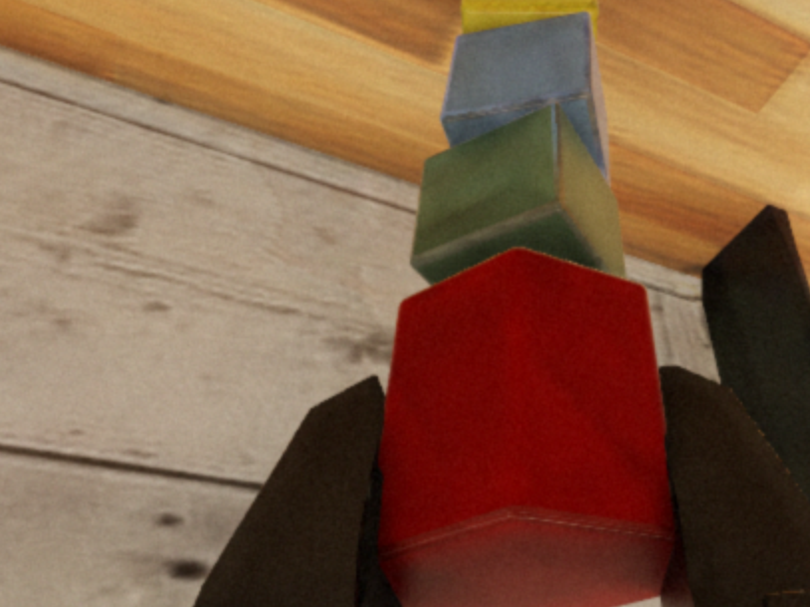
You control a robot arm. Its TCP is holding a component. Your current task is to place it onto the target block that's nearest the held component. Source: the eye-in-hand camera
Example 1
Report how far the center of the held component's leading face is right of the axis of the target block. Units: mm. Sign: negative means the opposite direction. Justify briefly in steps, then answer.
Leading end at (528, 332), target block at (524, 286)
Gap along the axis ≈ 12.3 mm
Pushed straight on, it lands at (526, 276)
Its miss has a component of 2.6 px right
Scale that way ≈ 5.7 px/mm
Offset = 2.6 / 5.7 = 0.5 mm
Final answer: 0.5

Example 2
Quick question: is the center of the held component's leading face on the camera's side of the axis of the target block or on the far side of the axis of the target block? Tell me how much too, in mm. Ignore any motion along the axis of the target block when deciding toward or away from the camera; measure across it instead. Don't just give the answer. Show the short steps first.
Leading end at (528, 332), target block at (524, 286)
Gap along the axis ≈ 12.3 mm
Pushed straight on, it lands at (526, 276)
Its miss has a component of 10.4 px towards the camera
Scale that way ≈ 3.75 px/mm
Offset = 10.4 / 3.75 = 2.8 mm
Final answer: camera's side, 2.8 mm

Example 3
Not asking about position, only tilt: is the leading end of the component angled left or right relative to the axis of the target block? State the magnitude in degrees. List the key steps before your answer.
Leading end at (528, 332)
30 mm back along its center line: (535, 510)
If it were straight, that would be at (534, 508)
The difference has a component of 1.7 px right
At about 7.36 px/mm, that's 1.7 / 7.36 = 0.2 mm
Its back end leans asin(0.2 / 30) = 0° that way
Final answer: 0 deg

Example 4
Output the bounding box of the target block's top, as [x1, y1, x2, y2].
[405, 203, 632, 353]
